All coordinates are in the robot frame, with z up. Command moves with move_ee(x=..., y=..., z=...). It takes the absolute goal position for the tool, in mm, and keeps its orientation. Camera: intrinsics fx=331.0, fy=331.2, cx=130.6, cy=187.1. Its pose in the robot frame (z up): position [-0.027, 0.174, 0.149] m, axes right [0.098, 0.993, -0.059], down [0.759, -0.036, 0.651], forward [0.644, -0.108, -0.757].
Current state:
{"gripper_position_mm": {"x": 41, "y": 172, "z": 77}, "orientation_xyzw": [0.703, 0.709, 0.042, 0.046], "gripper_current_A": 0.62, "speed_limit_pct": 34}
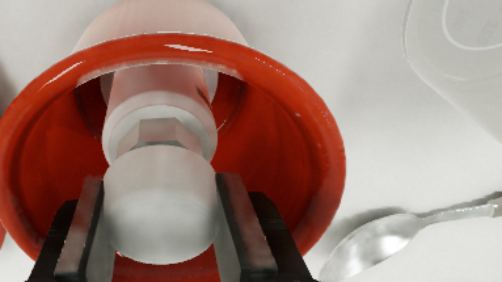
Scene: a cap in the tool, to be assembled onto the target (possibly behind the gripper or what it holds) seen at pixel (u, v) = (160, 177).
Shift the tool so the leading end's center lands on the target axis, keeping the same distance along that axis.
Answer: move_ee(x=39, y=172, z=77)
